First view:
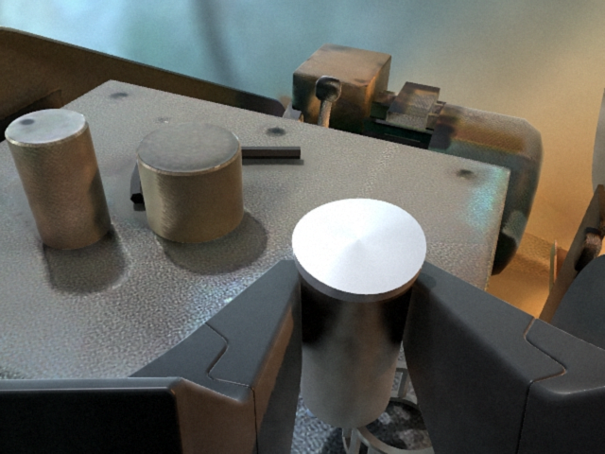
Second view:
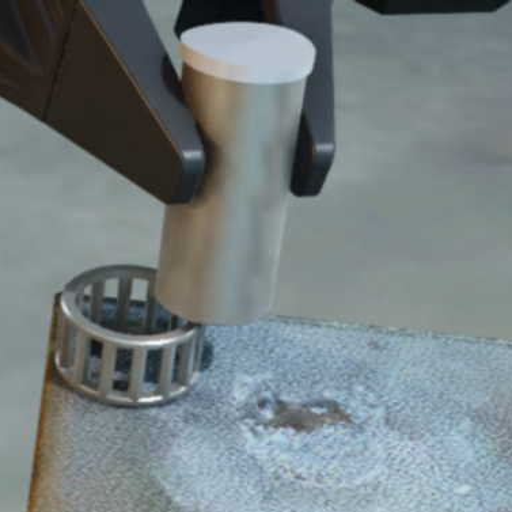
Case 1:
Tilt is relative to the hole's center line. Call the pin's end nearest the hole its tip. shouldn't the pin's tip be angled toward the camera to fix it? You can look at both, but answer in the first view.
yes

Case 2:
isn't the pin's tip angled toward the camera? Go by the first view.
no

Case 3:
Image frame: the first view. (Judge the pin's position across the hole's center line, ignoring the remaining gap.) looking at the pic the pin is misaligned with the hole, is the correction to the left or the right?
to the right

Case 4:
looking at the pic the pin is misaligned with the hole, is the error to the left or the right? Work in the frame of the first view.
to the left
